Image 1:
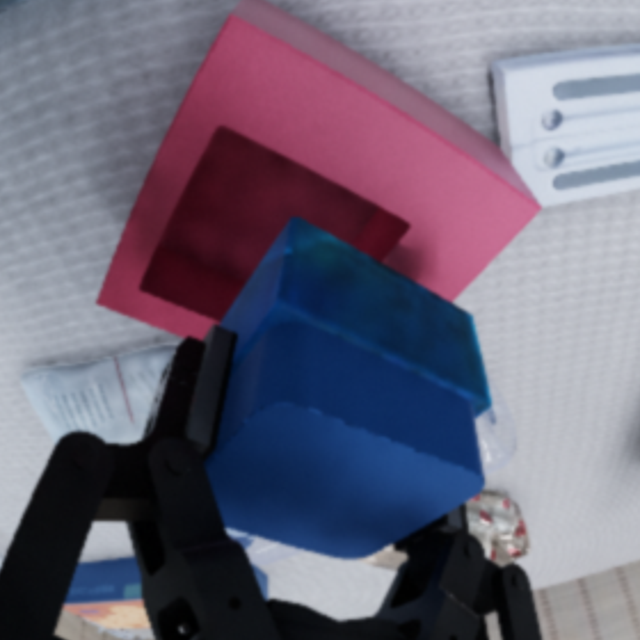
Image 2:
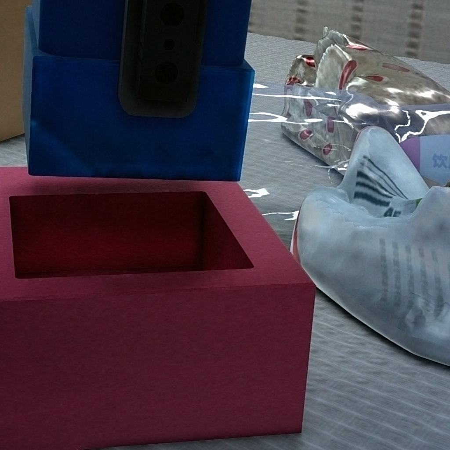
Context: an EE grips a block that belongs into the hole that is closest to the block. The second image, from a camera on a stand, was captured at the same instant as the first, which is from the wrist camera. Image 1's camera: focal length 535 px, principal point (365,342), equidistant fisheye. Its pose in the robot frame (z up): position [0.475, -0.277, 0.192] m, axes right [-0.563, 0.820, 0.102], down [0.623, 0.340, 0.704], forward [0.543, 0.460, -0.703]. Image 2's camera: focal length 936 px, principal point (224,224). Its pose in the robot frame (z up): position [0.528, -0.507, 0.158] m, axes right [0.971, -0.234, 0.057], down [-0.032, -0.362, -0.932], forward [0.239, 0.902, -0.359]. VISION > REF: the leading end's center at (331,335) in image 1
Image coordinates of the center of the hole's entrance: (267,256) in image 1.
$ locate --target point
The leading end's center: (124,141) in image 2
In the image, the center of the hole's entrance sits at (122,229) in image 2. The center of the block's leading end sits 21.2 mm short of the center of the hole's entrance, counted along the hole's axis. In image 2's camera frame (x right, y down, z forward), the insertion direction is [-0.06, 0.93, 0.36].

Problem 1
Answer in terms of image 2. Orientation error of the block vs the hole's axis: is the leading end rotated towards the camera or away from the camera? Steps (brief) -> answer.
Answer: Leading end at (124,141)
10 mm back along its center line: (126,112)
If it were straight, that would be at (125,111)
The difference has a component of 0.5 px towards the camera
At about 0.77 px/mm, that's 0.5 / 0.77 = 0.6 mm
Its rear end leans asin(0.6 / 10) = 3° that way, so its leading end points away from the camera
So: Away

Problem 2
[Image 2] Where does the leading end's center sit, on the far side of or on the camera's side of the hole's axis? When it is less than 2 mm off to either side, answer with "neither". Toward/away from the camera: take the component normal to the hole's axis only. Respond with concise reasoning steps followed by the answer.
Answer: Image 2: leading end at (124,141), hole at (122,229)
Image 1: leading end at (331,335), hole at (267,256)
Let g be the gap along the axis, d the offset away from image 2's camera, and s the offset to the right in image 2
s ≈ 0.0 mm
In image 2 it looks 29.2 mm out along the axis: 0.93 g + 0.37 d = 29.2
In image 1 it looks 21.6 mm across the axis (right is positive): 0.84 d - 0.54 s = 21.6
Solving: g = 21.2 mm, d = 25.7 mm
So: Far side

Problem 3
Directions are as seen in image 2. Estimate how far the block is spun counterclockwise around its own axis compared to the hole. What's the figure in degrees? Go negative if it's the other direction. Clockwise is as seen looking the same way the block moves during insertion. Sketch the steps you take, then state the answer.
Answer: Across its leading end, its midline runs from (24,137) to (218,144)
Matched to the hole, that would run from (24,137) to (218,144)
So it's rolled about 0°
So: 0

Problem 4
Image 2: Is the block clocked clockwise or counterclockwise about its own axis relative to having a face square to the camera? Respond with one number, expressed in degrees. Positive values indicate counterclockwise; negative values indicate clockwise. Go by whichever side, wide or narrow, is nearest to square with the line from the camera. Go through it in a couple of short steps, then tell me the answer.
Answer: Across its leading end, its midline runs from (24,137) to (218,144)
Square to the camera, that would run from (25,132) to (220,150)
So it's rolled about 9° counterclockwise
So: 9

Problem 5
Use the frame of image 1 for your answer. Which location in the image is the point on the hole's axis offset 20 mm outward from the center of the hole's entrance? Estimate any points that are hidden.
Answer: (264,295)

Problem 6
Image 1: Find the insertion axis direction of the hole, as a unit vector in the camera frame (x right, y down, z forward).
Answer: [-0.10, -0.70, 0.70]

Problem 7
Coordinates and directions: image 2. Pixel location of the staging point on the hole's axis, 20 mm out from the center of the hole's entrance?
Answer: (123,168)

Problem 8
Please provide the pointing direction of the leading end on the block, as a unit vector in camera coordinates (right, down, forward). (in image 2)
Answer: [-0.12, 0.90, 0.41]

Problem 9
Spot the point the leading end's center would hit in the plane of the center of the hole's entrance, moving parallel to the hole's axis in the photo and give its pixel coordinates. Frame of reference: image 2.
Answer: (123,201)

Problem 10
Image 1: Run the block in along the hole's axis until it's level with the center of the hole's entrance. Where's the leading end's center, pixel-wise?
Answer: (327,293)

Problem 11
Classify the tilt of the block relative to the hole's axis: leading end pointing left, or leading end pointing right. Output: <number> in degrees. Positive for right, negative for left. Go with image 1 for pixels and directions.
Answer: 5

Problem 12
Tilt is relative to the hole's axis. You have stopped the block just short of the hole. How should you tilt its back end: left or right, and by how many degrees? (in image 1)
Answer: Right, 5°
